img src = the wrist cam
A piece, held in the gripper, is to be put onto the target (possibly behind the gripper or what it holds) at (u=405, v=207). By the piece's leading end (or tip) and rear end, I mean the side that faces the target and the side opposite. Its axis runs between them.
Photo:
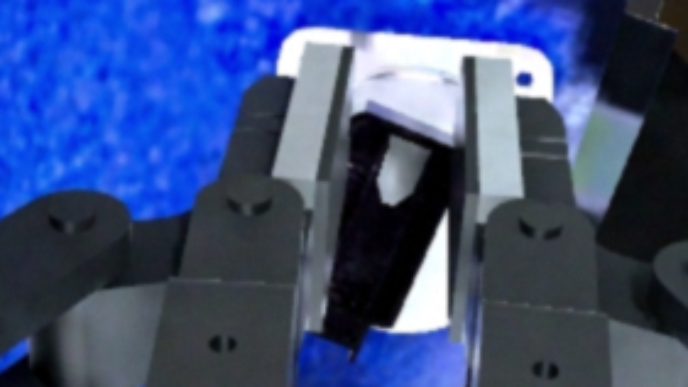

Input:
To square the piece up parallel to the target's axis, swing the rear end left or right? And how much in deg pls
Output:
0°

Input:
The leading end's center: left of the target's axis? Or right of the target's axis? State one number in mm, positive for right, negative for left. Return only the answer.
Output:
-5.3

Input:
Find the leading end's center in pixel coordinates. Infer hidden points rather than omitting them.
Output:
[368, 221]

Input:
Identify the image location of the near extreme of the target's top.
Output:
[419, 74]

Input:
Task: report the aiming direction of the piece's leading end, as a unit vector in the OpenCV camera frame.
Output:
[0.00, -0.29, 0.96]

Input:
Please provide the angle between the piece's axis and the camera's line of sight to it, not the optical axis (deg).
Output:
17

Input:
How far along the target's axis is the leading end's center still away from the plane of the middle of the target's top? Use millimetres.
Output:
11.3 mm

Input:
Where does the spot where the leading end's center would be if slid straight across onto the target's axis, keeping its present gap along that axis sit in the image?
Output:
[404, 228]

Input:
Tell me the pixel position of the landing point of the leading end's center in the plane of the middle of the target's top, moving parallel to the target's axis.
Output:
[371, 200]

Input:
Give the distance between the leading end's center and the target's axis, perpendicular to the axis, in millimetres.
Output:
5.3
